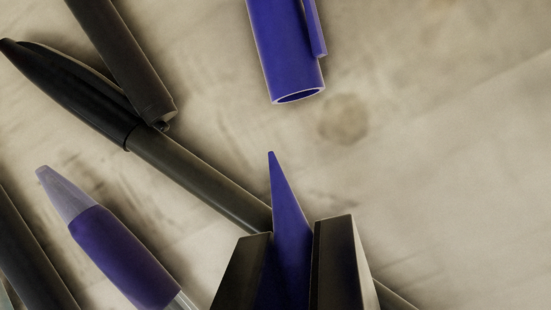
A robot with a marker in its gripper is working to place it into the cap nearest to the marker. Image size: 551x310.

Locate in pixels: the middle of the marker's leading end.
(270, 151)
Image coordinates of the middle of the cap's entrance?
(298, 96)
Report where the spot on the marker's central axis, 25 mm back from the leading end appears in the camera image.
(305, 283)
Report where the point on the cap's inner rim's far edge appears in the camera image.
(297, 99)
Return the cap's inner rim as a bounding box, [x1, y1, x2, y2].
[277, 88, 319, 102]
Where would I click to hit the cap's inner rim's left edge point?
(276, 101)
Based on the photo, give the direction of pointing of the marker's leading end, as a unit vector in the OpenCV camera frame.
[-0.26, -0.96, 0.08]
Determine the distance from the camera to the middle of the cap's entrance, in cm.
6.6 cm
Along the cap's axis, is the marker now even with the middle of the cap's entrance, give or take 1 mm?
no
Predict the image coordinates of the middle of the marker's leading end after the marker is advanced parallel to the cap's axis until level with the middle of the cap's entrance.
(256, 101)
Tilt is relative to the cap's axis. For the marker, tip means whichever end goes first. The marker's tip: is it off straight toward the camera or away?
Away, by 6.0°.
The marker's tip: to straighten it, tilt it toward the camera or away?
Toward, by 6.0°.
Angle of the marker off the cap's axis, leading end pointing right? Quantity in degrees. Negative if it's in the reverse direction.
-0.4
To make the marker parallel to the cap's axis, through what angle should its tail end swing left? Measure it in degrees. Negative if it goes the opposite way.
+0.4
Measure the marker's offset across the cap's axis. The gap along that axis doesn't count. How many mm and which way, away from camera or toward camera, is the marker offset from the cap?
8.1 mm toward the camera.
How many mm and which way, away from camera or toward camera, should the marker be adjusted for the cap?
8.1 mm away from the camera.
